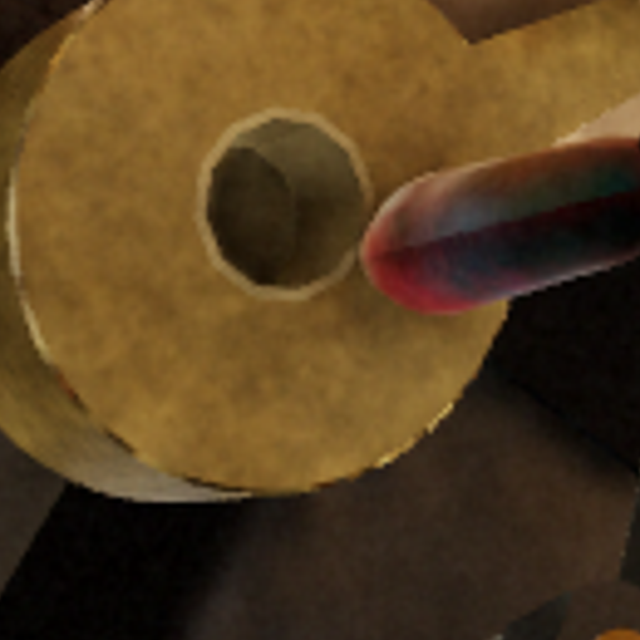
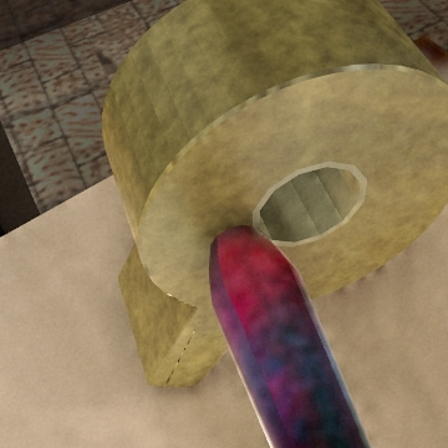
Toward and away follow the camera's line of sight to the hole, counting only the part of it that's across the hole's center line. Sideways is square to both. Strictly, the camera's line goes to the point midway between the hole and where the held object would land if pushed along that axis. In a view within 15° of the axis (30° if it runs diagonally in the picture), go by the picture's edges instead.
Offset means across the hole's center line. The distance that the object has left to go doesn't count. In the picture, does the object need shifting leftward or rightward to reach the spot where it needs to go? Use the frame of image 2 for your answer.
It needs shifting rightward.

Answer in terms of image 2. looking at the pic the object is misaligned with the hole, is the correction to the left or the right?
to the right
